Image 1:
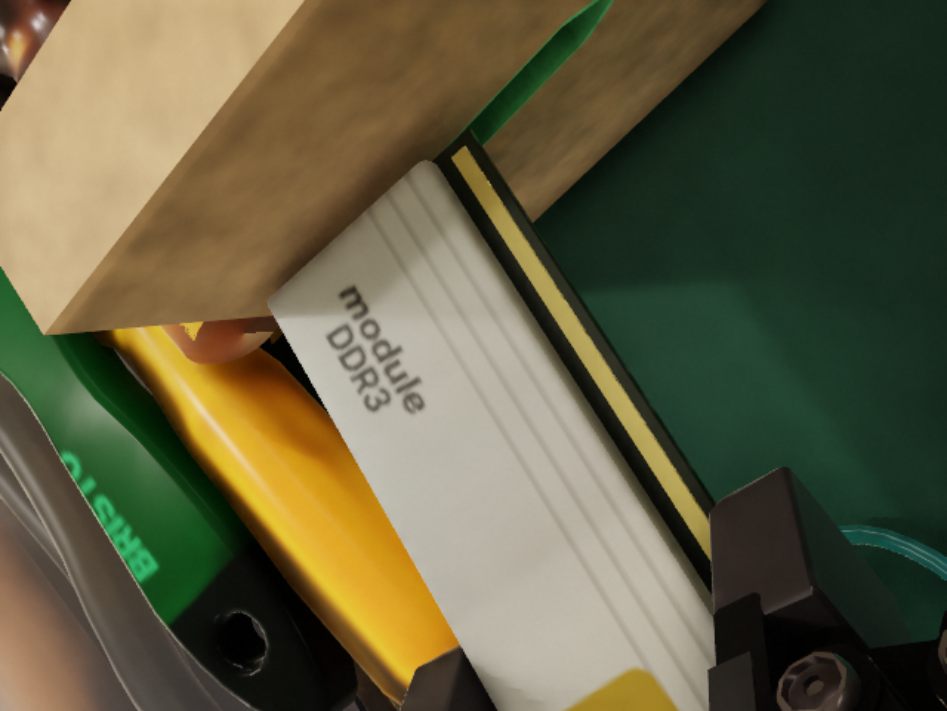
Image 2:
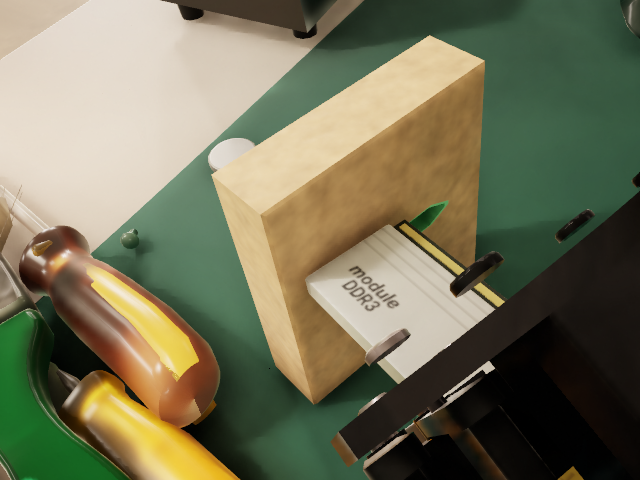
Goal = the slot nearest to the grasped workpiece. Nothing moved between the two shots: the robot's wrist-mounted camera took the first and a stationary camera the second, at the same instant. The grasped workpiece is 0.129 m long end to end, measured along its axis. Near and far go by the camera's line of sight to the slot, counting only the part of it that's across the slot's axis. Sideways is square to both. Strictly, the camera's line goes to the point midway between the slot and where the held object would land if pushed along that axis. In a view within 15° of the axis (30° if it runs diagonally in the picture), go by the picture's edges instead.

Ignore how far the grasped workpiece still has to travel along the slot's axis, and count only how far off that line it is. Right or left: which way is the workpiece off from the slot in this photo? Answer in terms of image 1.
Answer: It's off to the left.
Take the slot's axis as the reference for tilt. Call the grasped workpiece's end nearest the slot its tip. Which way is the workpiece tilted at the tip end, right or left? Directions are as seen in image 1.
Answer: Right
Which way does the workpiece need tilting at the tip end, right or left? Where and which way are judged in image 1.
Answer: Left
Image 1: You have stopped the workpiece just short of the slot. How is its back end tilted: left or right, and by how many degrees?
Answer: Left, 5°
